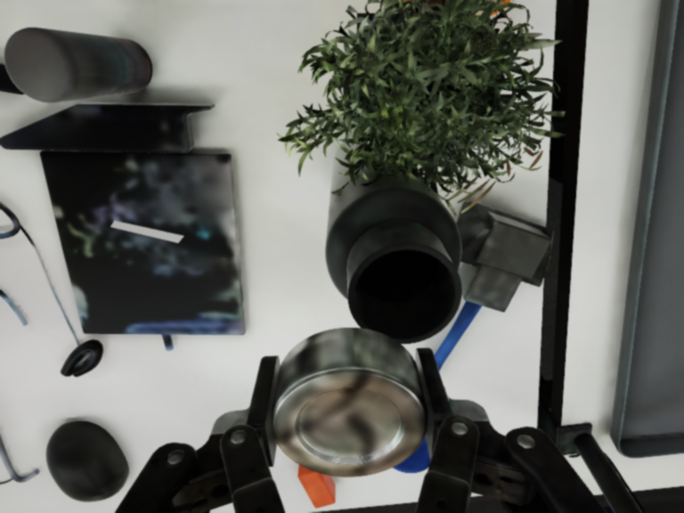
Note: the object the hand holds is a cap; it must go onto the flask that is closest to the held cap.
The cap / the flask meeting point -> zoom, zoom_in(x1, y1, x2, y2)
zoom_in(180, 153, 540, 513)
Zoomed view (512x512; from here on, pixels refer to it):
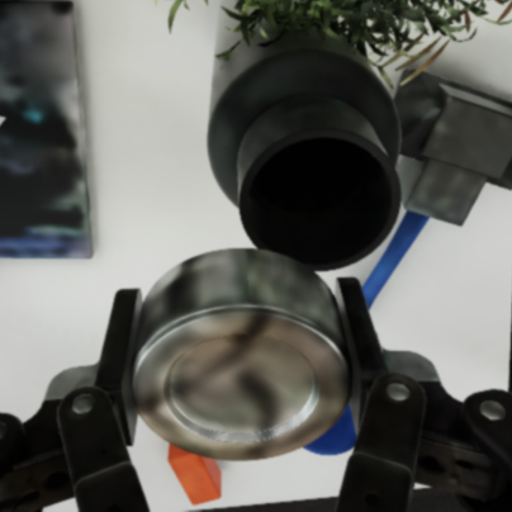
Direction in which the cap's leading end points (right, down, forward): [-0.01, -0.48, 0.88]
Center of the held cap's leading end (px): x=239, y=326
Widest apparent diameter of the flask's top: 165 px
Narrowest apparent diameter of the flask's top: 143 px
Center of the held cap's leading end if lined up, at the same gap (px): x=332, y=246
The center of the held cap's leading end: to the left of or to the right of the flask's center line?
Left
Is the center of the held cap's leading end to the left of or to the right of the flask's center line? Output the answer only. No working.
Left
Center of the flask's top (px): x=320, y=204
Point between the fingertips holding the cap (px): x=238, y=297
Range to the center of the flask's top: 19.5 cm
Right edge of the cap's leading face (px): x=340, y=315
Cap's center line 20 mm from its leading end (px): x=241, y=383
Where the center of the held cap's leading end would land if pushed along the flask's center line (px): x=238, y=278
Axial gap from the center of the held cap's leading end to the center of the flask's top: 23.8 mm
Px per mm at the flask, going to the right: 3.3
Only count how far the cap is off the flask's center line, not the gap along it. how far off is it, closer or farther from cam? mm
farther, 22.8 mm
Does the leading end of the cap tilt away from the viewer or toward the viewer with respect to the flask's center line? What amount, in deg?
Toward, 6°
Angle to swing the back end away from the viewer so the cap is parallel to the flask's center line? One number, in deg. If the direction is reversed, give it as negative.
-6
